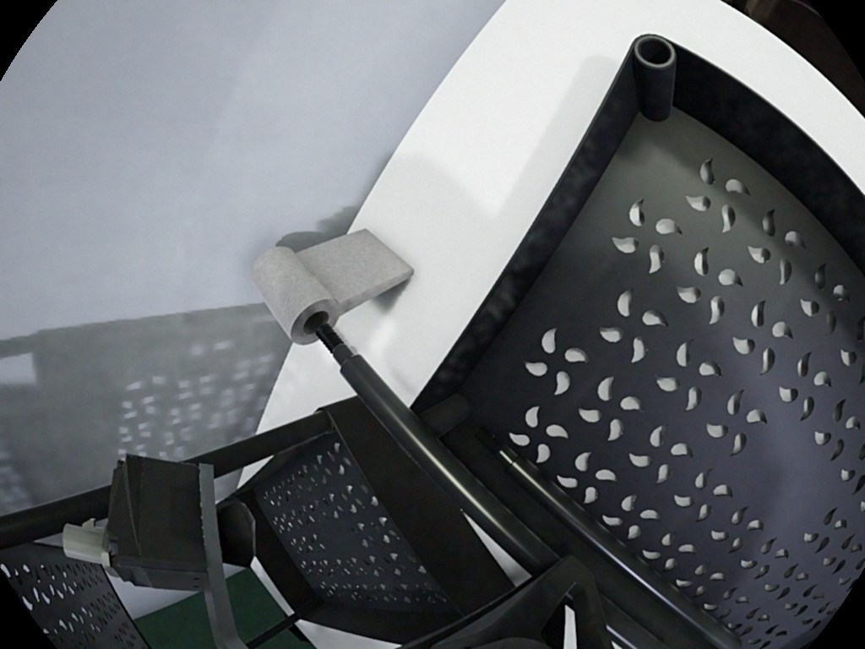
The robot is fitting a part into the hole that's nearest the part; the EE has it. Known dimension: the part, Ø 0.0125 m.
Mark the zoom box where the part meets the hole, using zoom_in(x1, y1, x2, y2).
zoom_in(270, 310, 370, 410)
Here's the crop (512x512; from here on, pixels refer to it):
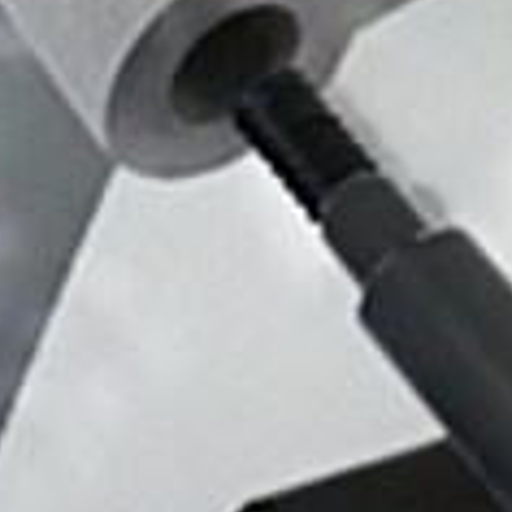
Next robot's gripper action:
It's lined up and straight, so slide it straight in.
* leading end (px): [256, 84]
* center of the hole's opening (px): [235, 66]
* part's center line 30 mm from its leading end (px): [447, 317]
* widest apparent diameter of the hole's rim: 156 px
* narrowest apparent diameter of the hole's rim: 89 px
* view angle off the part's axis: 56°
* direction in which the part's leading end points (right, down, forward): [-0.67, -0.65, 0.36]
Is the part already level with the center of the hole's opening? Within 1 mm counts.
no
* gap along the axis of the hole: 3 mm
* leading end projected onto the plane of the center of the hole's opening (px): [240, 65]
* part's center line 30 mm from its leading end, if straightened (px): [450, 314]
